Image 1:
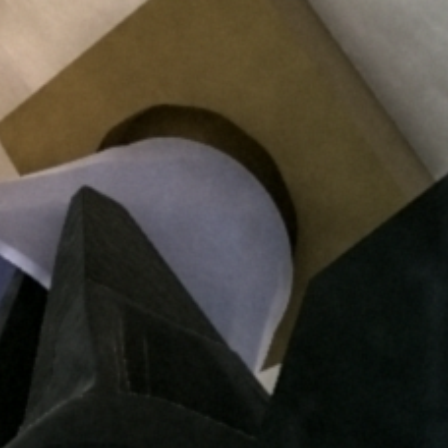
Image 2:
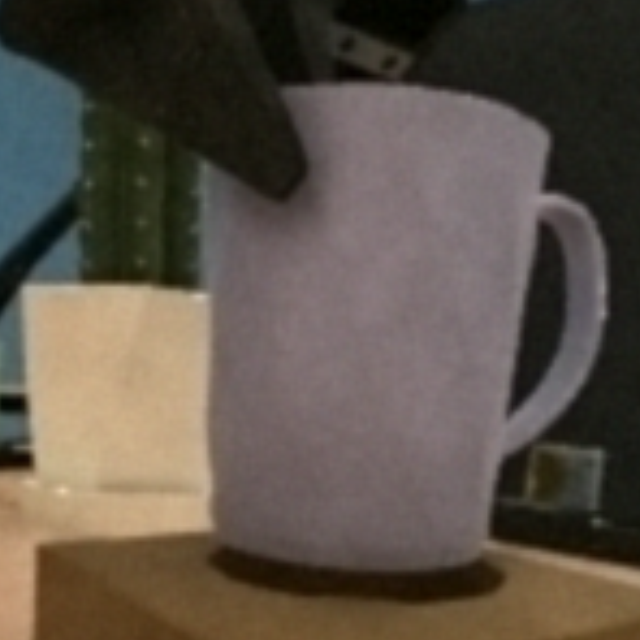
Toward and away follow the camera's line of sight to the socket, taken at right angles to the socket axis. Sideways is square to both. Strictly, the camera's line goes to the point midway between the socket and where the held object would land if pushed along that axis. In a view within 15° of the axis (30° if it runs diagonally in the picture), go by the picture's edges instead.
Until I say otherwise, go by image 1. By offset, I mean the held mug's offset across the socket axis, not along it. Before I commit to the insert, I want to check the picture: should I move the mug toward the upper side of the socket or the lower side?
Move it toward the upper side in the picture.

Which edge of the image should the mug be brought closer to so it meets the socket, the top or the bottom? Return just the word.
top

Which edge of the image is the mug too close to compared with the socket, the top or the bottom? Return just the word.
bottom
